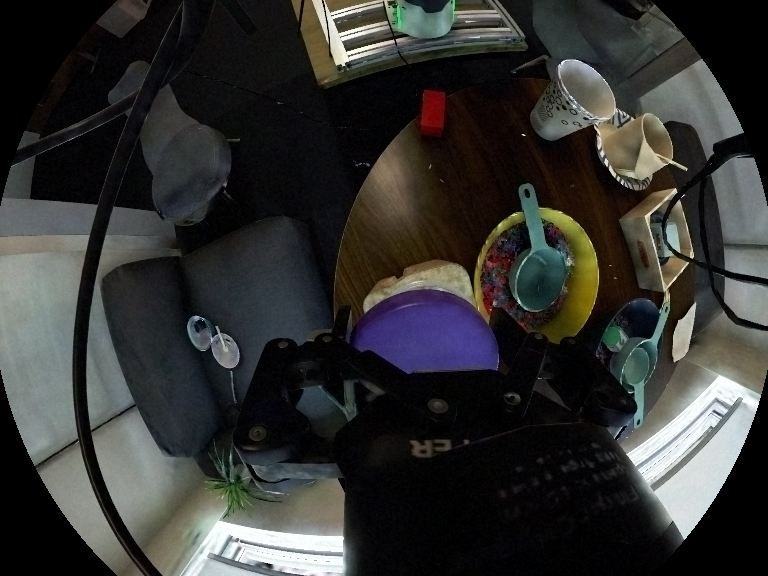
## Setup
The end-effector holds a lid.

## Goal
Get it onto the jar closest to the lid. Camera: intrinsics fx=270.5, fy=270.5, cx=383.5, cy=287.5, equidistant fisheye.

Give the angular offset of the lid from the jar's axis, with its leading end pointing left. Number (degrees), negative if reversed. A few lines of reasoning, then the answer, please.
Leading end at (420,360)
10 mm back along its center line: (423,370)
If it were straight, that would be at (421,366)
The difference has a component of 0.4 px right
At about 1.69 px/mm, that's 0.4 / 1.69 = 0.2 mm
Its back end leans asin(0.2 / 10) = 1° that way, so its leading end points left
Final answer: +1
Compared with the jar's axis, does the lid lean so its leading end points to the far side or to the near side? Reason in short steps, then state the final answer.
If it were straight, the lid would be seen about 23° from end-on
It's seen about 37° from end-on
Its back end leans 37 - 23 = 14° to the far side, so its leading end points to the near side
Final answer: near side
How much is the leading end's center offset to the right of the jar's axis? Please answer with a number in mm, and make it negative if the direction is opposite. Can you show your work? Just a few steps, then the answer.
Leading end at (420,360), jar at (429,339)
Gap along the axis ≈ 41.7 mm
Pushed straight on, it lands at (417,339)
Its miss has a component of 11.9 px left
Scale that way ≈ 1.29 px/mm
Offset = 11.9 / 1.29 = 9.2 mm
Final answer: -9.2
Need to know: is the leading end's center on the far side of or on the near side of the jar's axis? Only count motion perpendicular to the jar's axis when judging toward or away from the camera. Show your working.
Leading end at (420,360), jar at (429,339)
Gap along the axis ≈ 41.7 mm
Pushed straight on, it lands at (417,339)
Its miss has a component of 3.0 px to the near side
Scale that way ≈ 1.21 px/mm
Offset = 3.0 / 1.21 = 2.5 mm
Final answer: near side
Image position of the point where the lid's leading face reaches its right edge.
(492,339)
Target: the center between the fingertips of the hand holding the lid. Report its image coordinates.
(420,311)
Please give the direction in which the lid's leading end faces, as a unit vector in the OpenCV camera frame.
[-0.03, -0.36, 0.93]
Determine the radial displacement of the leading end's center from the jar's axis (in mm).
9.5
